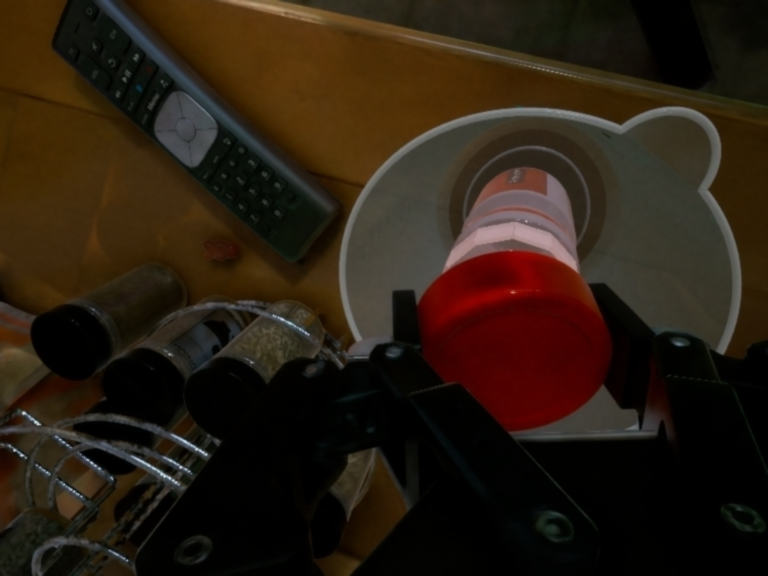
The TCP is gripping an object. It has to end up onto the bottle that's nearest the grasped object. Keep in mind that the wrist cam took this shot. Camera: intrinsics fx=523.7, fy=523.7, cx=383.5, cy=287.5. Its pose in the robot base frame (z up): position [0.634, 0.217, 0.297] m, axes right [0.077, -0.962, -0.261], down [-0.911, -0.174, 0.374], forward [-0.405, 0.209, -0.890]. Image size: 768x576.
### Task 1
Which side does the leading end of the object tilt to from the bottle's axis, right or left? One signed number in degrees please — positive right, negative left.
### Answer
-13
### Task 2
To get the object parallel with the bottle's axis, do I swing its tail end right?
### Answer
No
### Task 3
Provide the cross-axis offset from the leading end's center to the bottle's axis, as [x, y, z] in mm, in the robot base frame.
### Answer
[-0.1, -0.5, 0.0]
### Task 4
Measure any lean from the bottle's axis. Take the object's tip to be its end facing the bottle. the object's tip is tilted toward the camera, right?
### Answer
yes
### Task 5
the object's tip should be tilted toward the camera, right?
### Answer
no
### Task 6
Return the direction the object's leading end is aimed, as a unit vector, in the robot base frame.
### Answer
[0.20, 0.24, -0.95]
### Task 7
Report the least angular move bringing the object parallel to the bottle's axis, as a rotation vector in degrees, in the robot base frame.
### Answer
[-14, 12, 0]
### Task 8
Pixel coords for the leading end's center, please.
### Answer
x=502, y=325
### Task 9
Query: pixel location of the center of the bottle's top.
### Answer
x=506, y=305
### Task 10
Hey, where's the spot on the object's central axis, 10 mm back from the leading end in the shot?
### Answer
x=507, y=347
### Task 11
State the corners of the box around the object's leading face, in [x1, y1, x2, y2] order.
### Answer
[413, 250, 595, 387]
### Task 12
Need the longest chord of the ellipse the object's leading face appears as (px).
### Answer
184
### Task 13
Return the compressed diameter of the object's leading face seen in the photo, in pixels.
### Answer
136
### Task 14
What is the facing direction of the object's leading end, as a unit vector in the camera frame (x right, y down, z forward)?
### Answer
[0.03, -0.58, 0.81]
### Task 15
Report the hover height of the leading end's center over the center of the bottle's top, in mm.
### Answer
15.8
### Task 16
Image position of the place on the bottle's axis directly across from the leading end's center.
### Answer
x=503, y=326
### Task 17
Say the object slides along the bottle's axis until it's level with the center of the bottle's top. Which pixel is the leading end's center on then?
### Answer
x=505, y=304
